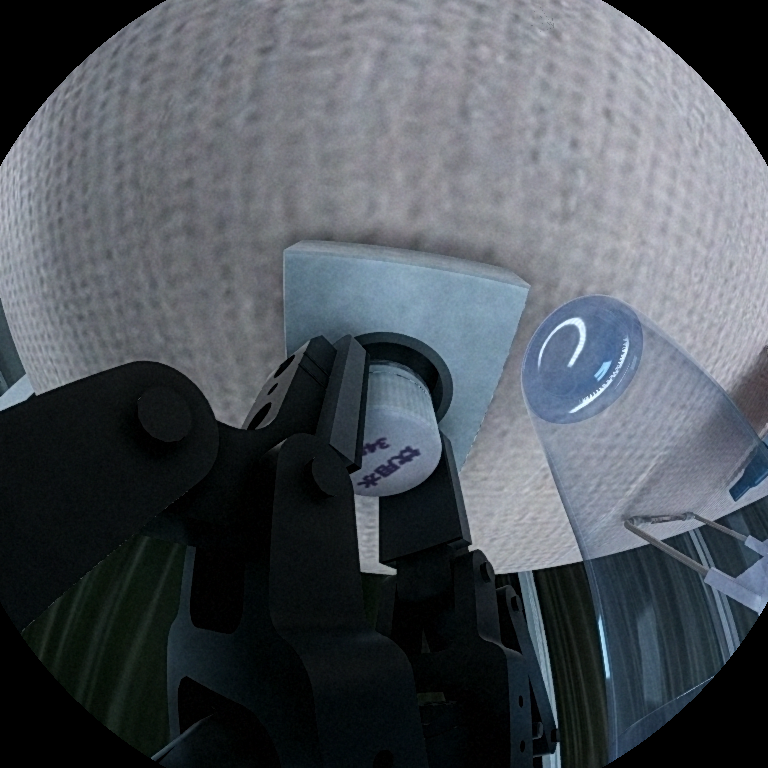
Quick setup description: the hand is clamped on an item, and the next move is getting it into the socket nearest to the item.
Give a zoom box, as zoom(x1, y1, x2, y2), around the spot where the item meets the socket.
zoom(250, 250, 500, 500)
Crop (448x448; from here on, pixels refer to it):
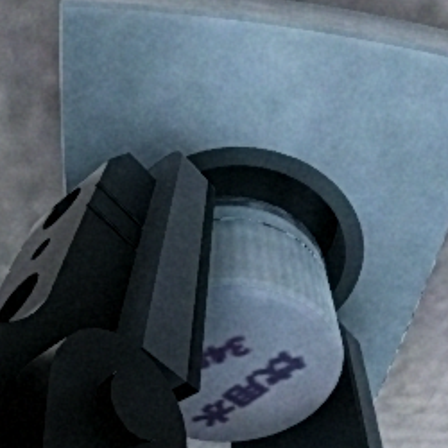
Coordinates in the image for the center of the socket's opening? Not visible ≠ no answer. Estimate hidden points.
(240, 260)
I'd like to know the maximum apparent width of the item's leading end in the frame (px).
202 px
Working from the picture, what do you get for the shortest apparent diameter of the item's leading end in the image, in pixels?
161 px
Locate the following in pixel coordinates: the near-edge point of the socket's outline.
(248, 165)
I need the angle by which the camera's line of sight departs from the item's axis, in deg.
38°
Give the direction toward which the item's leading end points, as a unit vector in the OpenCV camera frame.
[-0.05, -0.54, 0.84]
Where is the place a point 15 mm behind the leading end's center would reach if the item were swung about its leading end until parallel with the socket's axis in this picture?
(218, 356)
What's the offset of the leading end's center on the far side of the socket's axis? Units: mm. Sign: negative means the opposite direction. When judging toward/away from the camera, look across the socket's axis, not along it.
2.2
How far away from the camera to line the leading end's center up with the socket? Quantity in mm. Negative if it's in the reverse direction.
-2.2
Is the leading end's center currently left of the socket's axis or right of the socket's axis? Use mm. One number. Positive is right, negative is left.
-2.1
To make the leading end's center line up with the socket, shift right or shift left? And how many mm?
Right, 2.1 mm
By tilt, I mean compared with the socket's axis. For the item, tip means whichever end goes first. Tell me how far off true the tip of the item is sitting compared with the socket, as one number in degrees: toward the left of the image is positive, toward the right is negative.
5°
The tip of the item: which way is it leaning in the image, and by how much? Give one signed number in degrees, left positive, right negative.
5°
